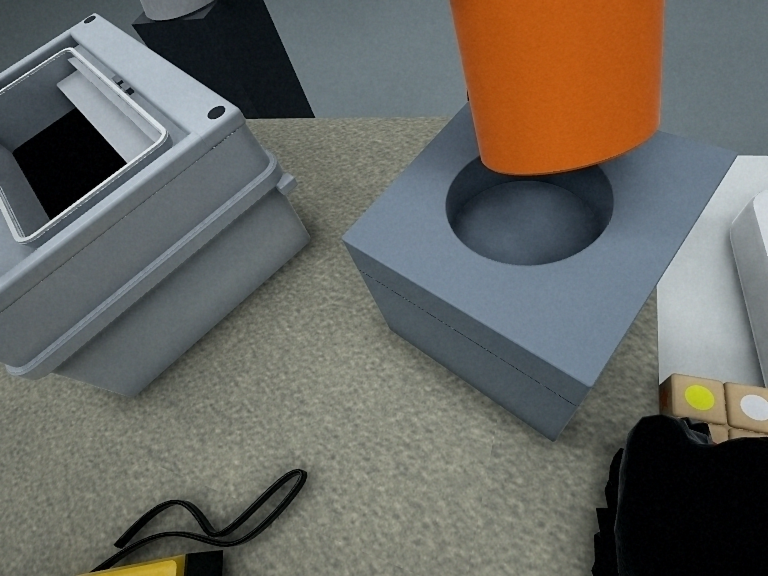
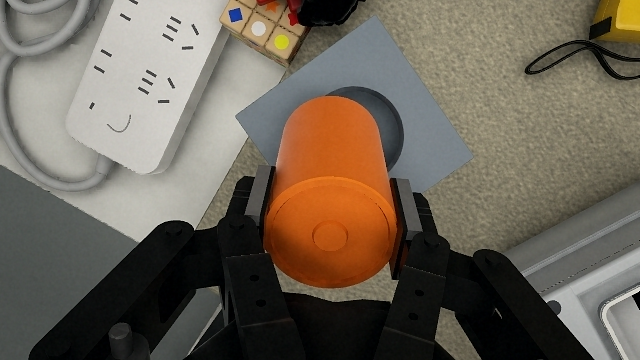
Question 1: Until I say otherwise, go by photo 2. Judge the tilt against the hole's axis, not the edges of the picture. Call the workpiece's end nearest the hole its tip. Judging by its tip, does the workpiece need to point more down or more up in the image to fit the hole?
down

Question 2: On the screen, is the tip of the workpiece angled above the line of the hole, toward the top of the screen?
Yes

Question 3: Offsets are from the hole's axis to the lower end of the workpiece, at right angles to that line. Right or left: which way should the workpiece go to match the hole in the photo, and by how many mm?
Right, 12.0 mm

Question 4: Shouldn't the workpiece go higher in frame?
Yes

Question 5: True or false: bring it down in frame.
False
